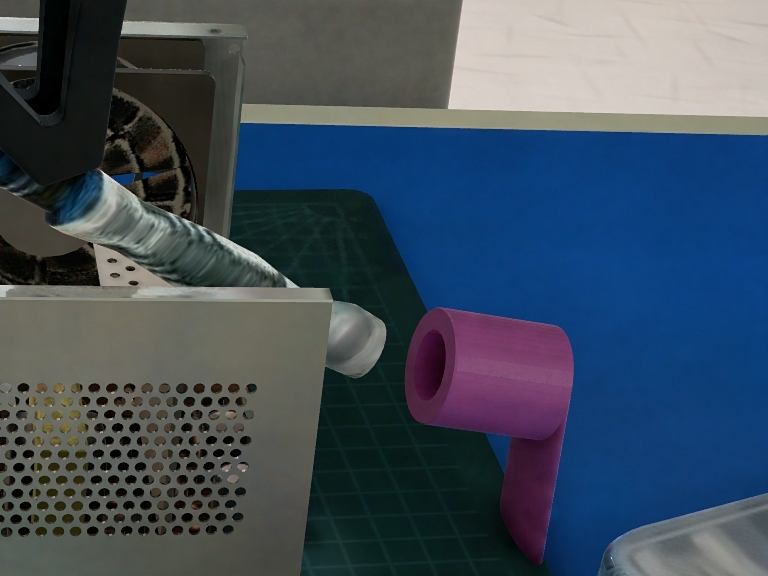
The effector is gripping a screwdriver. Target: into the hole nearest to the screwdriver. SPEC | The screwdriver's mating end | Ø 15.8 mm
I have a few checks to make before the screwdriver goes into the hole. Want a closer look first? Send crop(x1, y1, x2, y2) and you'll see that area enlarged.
crop(130, 120, 580, 570)
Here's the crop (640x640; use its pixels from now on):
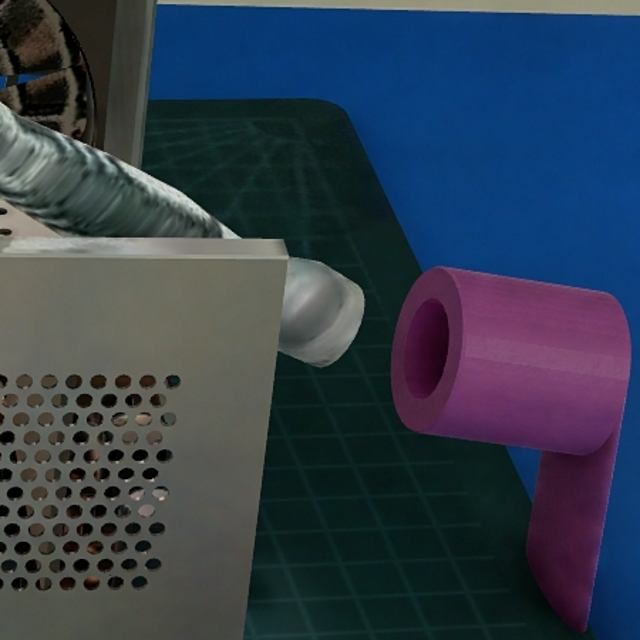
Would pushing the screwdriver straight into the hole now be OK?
No. Tilt the screwdriver's back end 16° toward the bottom of the picture and 7° to the far side, pivoting on its leading end. Shift the screwdriver 1.4 mm toward the bottom of the picture and 3.0 mm to the near side. Then slide it straight in.
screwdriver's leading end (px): (338, 327)
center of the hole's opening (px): (426, 349)
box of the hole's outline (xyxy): [404, 298, 448, 399]
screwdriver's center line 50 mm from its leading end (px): (88, 198)
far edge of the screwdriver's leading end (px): (316, 322)
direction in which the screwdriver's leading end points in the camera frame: [0.78, 0.41, 0.48]
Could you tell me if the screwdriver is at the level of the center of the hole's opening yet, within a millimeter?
no
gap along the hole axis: 14.7 mm
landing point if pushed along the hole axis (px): (419, 339)
